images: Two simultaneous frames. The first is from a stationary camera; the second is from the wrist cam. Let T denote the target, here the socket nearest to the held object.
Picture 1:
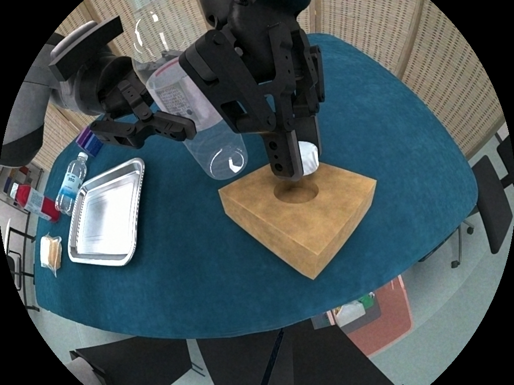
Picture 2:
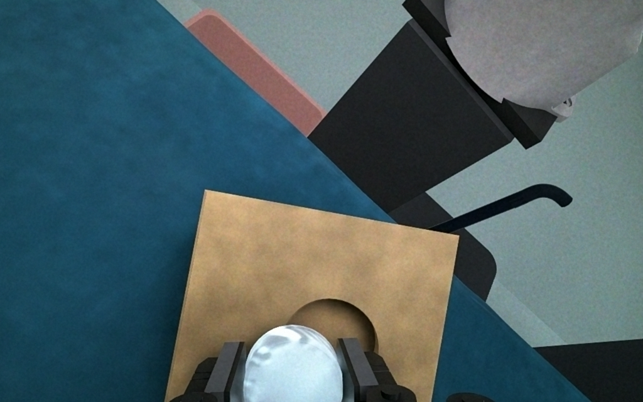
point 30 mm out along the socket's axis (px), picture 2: (331, 377)
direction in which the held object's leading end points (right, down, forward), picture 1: [0.19, 0.79, 0.58]
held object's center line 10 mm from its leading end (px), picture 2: (292, 382)
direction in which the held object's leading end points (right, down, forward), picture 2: [-0.06, 0.04, 1.00]
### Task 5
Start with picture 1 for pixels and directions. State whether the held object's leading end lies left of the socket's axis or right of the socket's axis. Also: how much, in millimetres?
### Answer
right, 3 mm
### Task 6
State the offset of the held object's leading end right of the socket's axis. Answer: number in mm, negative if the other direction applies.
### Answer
3
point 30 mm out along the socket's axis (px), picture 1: (294, 155)
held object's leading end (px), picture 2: (292, 371)
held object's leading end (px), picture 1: (299, 166)
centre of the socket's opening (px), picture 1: (295, 189)
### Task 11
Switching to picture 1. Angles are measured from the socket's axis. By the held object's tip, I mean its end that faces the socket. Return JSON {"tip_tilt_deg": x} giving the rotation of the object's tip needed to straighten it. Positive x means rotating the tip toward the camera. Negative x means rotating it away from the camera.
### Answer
{"tip_tilt_deg": 3.4}
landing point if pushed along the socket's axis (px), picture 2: (294, 356)
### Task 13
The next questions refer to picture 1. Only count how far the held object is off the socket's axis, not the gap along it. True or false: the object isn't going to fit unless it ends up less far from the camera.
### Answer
True
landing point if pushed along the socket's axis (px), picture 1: (299, 181)
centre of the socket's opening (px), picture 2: (329, 347)
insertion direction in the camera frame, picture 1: [0.15, 0.83, 0.54]
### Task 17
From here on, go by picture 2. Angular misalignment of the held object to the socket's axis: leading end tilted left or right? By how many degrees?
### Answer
left, 3.6°
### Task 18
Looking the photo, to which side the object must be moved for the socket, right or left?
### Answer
Right
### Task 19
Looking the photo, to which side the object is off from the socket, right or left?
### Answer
Left
